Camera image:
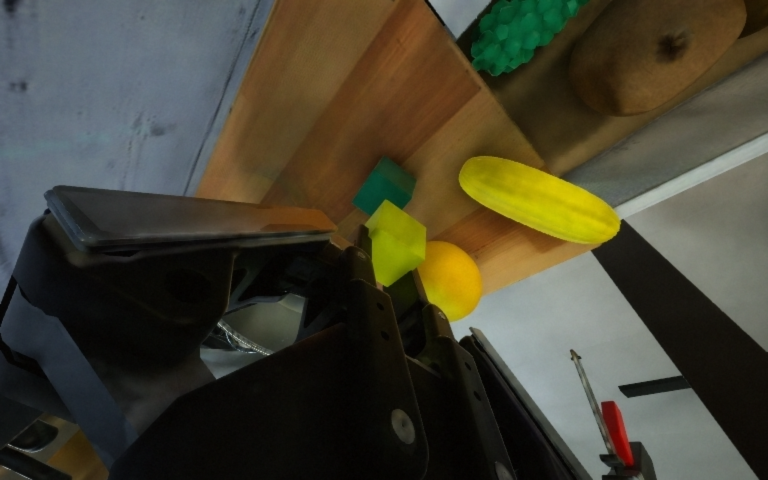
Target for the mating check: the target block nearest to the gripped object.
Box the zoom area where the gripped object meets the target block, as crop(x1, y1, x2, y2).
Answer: crop(330, 120, 500, 290)
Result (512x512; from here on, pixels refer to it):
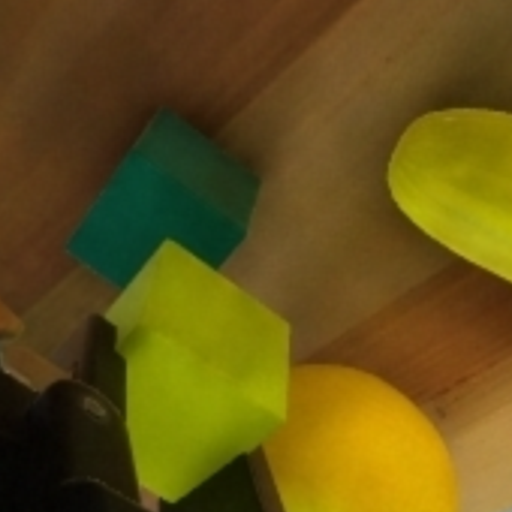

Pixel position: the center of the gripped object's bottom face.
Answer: (186, 329)

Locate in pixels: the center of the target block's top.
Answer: (151, 243)

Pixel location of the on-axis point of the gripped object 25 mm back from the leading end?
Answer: (167, 410)

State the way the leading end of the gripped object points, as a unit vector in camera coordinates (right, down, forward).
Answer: [0.15, -0.58, 0.80]

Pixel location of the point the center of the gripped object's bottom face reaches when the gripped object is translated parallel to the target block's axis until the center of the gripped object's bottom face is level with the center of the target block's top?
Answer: (202, 283)

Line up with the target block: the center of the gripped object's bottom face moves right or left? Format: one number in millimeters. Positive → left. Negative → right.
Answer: 13.4

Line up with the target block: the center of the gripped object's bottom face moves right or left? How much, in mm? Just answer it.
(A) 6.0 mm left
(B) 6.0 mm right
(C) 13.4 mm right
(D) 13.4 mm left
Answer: D

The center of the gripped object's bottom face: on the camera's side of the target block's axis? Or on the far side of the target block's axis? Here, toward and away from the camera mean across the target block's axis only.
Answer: far side

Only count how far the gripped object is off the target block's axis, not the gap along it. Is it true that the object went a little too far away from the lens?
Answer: Yes

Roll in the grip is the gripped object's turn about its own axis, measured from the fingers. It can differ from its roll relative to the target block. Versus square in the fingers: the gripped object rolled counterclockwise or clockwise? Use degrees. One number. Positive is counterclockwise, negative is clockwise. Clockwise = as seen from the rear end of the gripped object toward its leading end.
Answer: 5

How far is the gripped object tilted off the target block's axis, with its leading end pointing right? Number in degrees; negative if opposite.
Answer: -4

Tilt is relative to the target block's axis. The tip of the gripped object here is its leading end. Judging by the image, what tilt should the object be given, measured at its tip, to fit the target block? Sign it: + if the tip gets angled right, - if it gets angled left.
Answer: 4°
